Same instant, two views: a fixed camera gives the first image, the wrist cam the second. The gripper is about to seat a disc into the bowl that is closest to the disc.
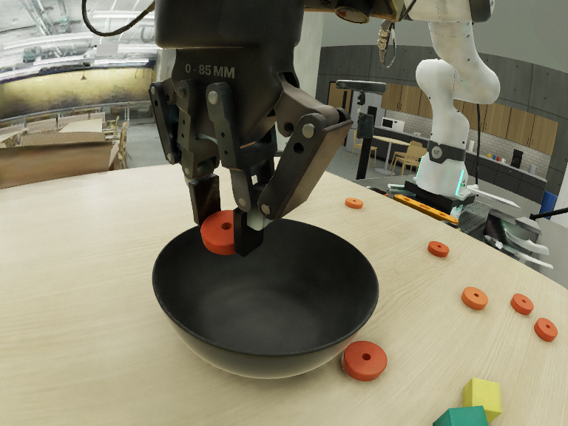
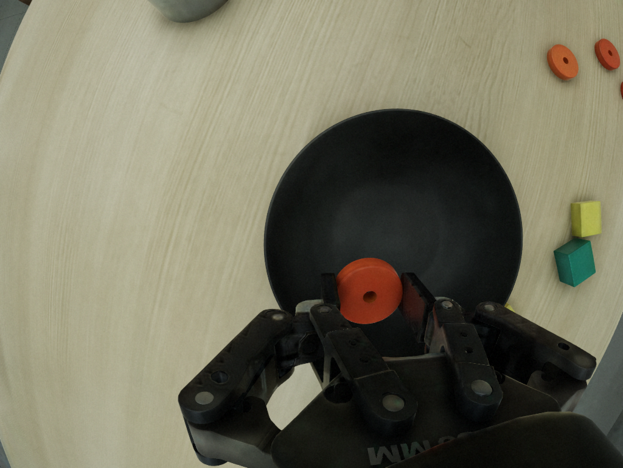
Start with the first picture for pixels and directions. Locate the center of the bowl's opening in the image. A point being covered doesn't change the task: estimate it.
[267, 262]

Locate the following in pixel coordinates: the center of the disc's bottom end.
[227, 236]

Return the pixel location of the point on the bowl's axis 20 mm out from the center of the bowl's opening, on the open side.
[269, 239]

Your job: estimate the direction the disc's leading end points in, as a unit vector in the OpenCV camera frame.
[-0.02, 0.76, 0.65]

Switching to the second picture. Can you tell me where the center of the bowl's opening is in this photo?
[403, 248]

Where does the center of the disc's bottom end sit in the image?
[366, 286]

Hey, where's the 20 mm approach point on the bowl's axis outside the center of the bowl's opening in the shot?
[410, 253]

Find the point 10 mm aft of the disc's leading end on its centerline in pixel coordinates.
[369, 296]

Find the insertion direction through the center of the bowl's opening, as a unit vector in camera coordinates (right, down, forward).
[0.09, -0.10, 0.99]

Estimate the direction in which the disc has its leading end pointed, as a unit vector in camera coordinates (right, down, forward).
[-0.02, -0.38, 0.93]

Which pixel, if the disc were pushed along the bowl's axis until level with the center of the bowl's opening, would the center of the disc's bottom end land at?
[363, 278]

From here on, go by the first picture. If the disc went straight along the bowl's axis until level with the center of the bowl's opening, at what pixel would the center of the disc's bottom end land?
[227, 259]

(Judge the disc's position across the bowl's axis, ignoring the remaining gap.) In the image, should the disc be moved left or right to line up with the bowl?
Right

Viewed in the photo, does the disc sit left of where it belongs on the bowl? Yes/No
Yes

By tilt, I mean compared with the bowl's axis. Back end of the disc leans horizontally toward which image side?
Left

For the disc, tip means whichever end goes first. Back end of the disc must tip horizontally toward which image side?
Right

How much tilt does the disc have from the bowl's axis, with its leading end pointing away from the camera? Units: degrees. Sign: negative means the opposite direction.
17

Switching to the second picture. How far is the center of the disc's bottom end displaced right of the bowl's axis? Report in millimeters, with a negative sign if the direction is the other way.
-24
